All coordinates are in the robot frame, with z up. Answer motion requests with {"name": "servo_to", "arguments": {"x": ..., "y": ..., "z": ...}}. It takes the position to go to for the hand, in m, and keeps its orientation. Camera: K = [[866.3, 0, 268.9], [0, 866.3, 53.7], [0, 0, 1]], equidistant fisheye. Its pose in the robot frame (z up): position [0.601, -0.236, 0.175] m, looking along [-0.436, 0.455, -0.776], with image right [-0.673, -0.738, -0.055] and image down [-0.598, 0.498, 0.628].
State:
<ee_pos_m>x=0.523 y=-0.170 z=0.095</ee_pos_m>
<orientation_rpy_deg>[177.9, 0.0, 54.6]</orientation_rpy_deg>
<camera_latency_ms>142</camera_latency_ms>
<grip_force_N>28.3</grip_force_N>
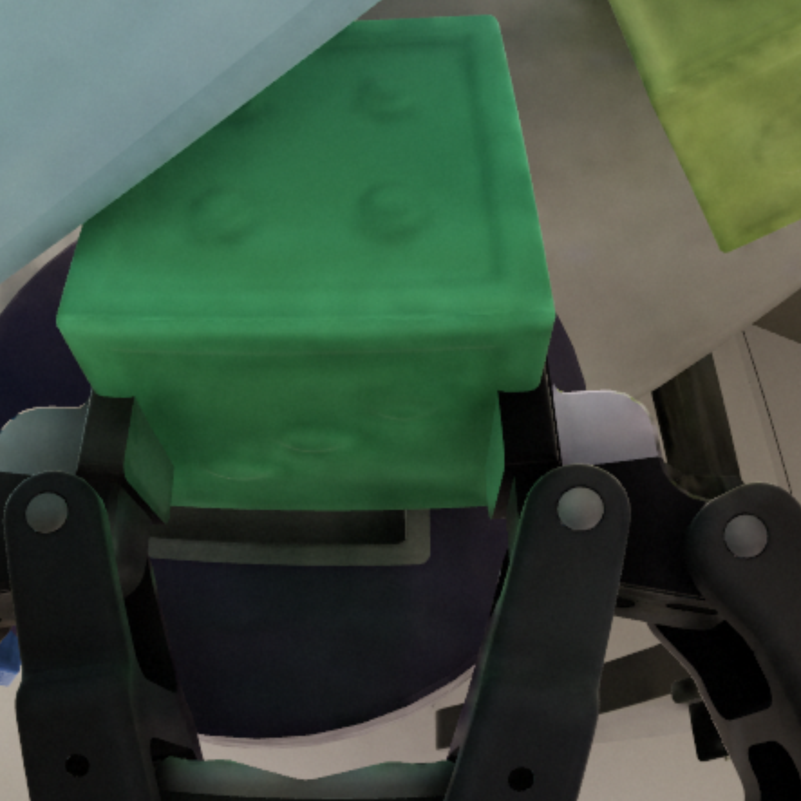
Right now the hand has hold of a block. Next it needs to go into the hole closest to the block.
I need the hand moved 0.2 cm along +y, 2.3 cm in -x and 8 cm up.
{"name": "servo_to", "arguments": {"x": 0.500, "y": -0.168, "z": 0.175}}
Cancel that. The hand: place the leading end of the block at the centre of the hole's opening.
{"name": "servo_to", "arguments": {"x": 0.514, "y": -0.143, "z": 0.091}}
